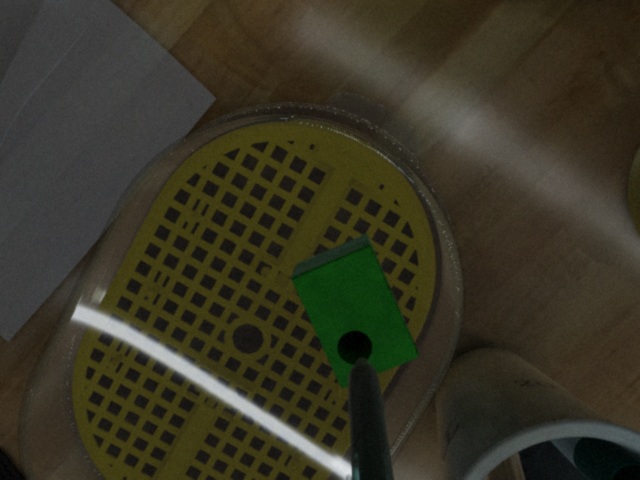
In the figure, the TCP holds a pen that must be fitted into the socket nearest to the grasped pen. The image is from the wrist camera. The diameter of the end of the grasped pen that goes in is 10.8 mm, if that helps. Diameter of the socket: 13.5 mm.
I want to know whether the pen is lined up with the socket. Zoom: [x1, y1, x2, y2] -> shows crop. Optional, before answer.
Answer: [300, 300, 410, 410]
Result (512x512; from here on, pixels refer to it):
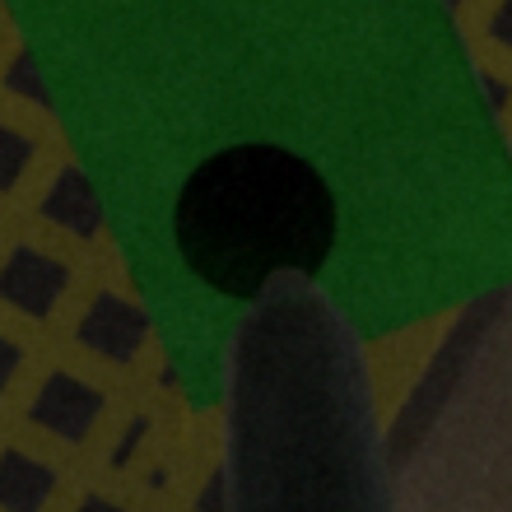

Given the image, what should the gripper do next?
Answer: Shift the pen 2 mm to the left and 3 mm nearer to the camera. Then guide it straight in.

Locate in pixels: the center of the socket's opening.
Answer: [255, 222]

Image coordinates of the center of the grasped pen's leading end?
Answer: [287, 283]

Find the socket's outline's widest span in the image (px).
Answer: 162

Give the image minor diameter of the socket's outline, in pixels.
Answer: 155

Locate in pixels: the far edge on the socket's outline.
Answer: [261, 300]

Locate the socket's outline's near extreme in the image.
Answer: [248, 143]

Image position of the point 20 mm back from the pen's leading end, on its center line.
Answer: [295, 373]

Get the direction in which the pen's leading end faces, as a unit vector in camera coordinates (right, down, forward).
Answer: [0.03, -0.15, 0.99]

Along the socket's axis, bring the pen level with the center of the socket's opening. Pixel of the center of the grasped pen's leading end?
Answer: [285, 257]

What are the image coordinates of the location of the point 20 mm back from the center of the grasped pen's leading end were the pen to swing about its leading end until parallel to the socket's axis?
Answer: [296, 372]
